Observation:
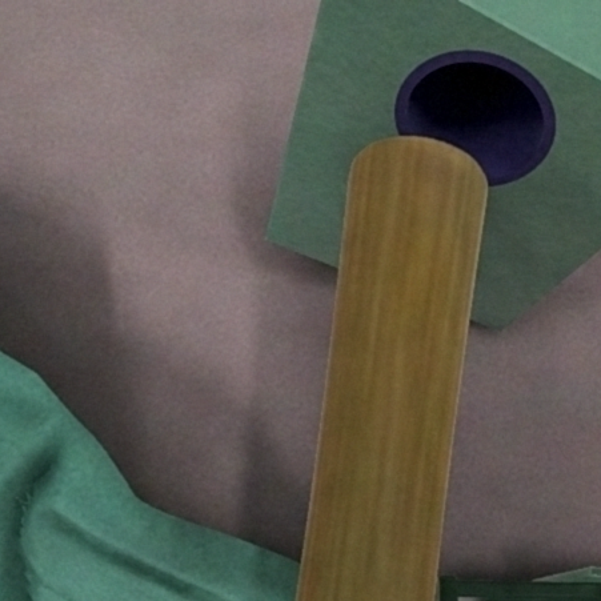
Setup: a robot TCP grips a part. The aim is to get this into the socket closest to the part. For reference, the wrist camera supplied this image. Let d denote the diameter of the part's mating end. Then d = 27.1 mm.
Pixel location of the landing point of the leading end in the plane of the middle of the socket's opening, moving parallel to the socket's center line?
x=433, y=114
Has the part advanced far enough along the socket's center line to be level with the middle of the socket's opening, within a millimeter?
no
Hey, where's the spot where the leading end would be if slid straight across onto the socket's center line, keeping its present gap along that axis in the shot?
x=460, y=187
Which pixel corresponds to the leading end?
x=419, y=175
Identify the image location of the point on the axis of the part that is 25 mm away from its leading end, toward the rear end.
x=403, y=301
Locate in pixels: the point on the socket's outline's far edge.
x=460, y=176
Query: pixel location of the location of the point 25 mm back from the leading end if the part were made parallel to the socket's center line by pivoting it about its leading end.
x=393, y=288
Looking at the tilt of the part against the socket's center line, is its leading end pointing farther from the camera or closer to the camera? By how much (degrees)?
10 degrees closer
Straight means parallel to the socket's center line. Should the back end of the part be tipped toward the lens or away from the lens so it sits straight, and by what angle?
Toward the lens, 10°
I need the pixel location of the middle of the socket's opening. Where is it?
x=473, y=127
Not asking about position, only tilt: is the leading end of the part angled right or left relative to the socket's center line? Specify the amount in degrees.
5 degrees left
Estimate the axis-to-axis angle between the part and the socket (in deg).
11
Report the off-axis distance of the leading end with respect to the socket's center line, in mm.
8
